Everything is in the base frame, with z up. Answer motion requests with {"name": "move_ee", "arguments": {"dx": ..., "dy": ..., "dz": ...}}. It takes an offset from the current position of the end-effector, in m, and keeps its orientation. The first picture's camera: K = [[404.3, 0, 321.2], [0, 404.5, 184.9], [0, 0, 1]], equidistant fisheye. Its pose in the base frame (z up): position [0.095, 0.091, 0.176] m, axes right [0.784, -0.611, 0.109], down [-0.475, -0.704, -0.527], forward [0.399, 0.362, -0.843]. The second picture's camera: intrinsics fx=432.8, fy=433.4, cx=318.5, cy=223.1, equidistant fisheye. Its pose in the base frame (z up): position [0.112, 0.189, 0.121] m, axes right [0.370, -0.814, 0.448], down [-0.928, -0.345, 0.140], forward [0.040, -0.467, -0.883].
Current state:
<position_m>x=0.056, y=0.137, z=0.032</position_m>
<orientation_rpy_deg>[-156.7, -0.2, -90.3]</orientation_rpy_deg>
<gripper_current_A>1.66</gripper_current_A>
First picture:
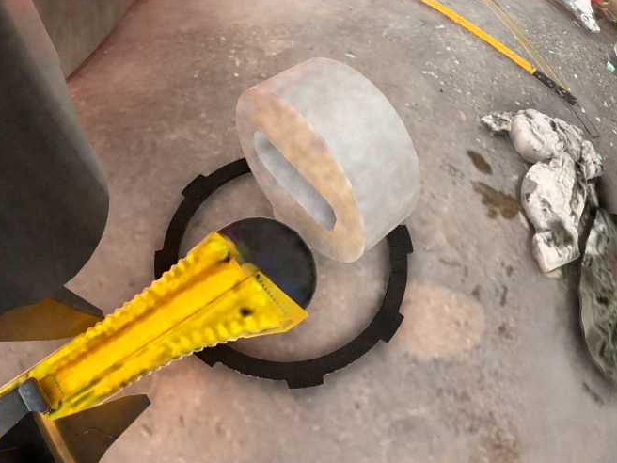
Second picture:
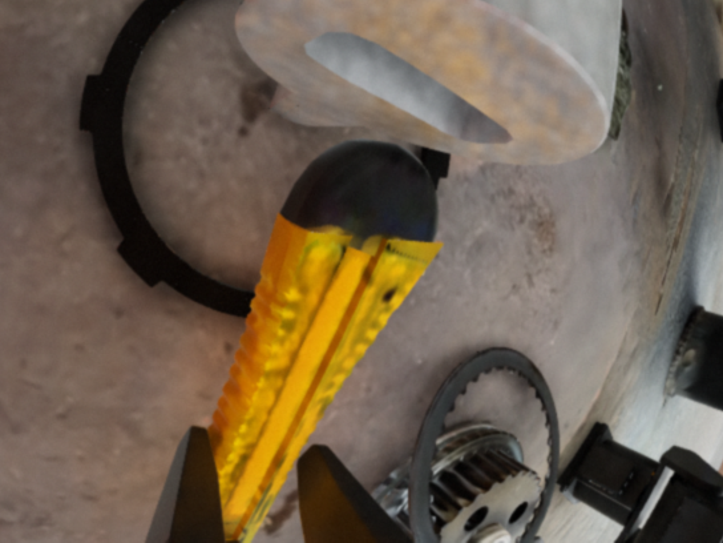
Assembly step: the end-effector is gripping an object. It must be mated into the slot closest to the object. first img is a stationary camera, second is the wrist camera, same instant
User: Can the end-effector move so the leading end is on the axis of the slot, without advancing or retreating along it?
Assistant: {"name": "move_ee", "arguments": {"dx": -0.001, "dy": 0.014, "dz": 0.020}}
